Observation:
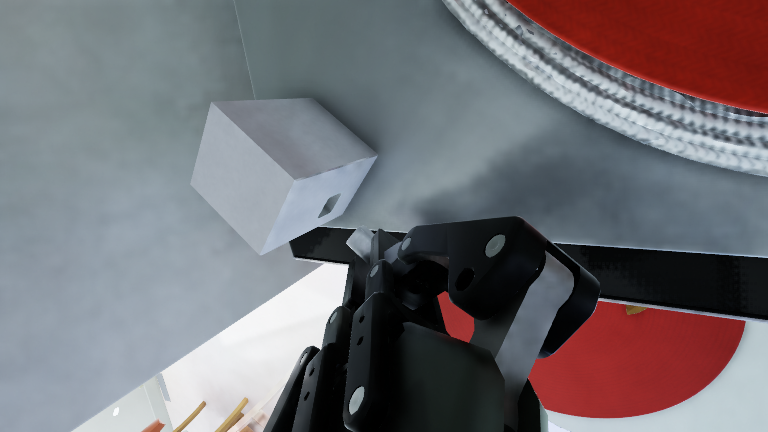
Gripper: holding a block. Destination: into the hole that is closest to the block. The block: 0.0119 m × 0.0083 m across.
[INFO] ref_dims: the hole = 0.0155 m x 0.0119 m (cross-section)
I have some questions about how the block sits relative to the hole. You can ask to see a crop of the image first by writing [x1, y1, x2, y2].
[290, 160, 390, 260]
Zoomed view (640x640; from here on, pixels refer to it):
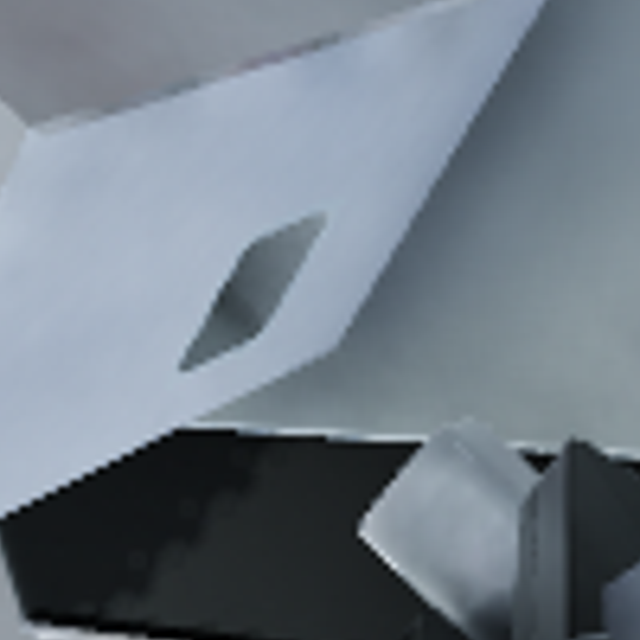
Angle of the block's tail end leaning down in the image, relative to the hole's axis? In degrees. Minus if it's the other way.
0
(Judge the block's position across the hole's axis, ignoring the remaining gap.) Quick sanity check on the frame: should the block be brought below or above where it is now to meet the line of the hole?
Above
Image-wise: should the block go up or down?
Up
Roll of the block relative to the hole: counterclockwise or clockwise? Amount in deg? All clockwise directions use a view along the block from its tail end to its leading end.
Clockwise, 17°
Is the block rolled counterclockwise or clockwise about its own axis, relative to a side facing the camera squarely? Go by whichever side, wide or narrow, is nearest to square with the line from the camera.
Counterclockwise
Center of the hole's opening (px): (254, 292)
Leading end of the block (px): (412, 469)
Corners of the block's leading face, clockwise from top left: (437, 421), (476, 408), (390, 513), (348, 531)
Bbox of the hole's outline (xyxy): [170, 204, 337, 380]
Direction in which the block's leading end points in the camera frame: [-0.73, -0.67, 0.17]
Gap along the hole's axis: 19 mm
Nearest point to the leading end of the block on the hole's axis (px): (423, 449)
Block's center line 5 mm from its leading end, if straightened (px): (457, 510)
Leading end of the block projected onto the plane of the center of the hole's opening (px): (246, 313)
